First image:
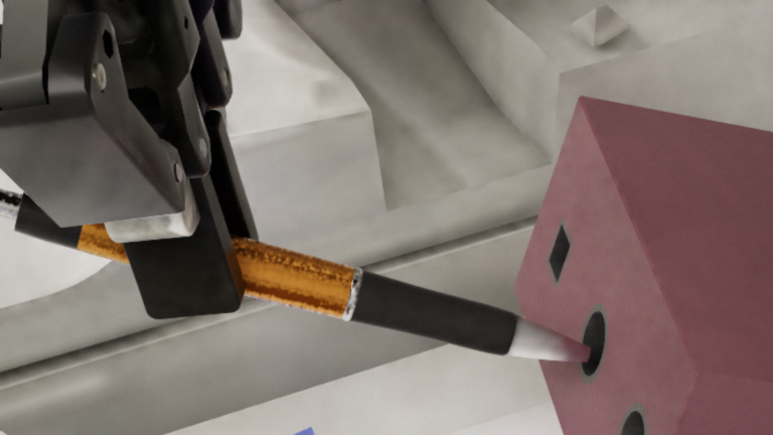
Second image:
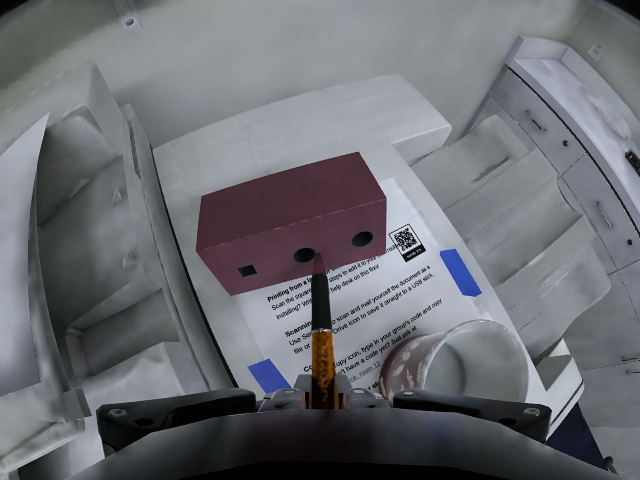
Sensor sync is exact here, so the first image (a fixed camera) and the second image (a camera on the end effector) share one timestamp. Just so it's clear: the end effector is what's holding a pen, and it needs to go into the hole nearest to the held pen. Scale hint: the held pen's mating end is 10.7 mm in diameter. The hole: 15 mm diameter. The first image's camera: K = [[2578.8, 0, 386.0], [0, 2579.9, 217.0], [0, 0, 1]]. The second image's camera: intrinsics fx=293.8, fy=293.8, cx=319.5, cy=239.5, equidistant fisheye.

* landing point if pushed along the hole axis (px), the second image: (317, 249)
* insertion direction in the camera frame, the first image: [0.96, 0.16, 0.25]

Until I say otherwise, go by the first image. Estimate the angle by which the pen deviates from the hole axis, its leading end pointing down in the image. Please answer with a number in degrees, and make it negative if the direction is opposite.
5
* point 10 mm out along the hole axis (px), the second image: (307, 267)
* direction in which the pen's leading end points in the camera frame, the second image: [-0.04, -0.76, 0.64]
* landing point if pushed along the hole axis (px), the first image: (604, 357)
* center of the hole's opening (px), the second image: (304, 255)

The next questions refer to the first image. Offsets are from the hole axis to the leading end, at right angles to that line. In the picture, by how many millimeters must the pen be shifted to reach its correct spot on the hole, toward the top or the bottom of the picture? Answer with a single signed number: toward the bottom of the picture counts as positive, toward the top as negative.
-2.7 mm

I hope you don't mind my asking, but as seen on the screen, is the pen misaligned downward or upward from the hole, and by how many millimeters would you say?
Downward, 2.7 mm
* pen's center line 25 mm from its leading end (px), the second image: (319, 287)
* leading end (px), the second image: (318, 254)
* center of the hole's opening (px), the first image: (593, 343)

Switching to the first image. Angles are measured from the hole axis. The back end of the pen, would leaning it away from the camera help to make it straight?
No

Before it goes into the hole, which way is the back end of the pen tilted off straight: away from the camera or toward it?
The back end is tilted 9° away from the camera.

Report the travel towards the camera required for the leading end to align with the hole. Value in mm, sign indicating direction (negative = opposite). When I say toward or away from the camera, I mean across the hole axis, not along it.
-9.0

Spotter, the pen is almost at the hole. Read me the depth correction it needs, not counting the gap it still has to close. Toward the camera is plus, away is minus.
-9.0 mm
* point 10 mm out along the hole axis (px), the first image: (552, 336)
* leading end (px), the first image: (588, 354)

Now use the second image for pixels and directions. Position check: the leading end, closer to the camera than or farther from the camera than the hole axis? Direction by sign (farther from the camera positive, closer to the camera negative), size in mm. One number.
-2.4

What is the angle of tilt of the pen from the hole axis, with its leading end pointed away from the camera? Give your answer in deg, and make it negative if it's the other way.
0
